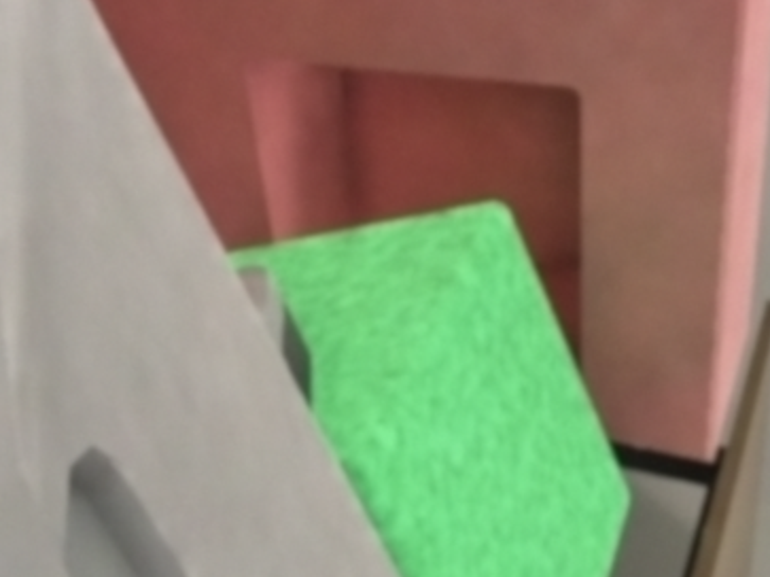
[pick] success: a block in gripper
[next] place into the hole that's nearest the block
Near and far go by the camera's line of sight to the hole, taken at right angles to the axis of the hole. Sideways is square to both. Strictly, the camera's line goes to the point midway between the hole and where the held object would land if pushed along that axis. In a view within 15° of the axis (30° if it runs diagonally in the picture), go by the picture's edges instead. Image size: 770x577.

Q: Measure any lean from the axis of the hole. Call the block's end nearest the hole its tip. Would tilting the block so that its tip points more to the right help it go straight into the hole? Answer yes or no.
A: yes
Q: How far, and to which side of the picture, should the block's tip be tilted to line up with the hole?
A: 2° to the right
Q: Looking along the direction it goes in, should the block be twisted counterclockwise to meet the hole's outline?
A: No.
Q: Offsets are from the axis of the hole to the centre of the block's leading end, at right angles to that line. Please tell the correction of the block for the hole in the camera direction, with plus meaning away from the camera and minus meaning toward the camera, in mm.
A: -9.8 mm
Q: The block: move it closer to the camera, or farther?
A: Closer
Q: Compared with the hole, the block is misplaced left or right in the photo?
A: Right
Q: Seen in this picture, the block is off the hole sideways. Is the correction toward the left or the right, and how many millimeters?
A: Toward the left, 12.9 mm
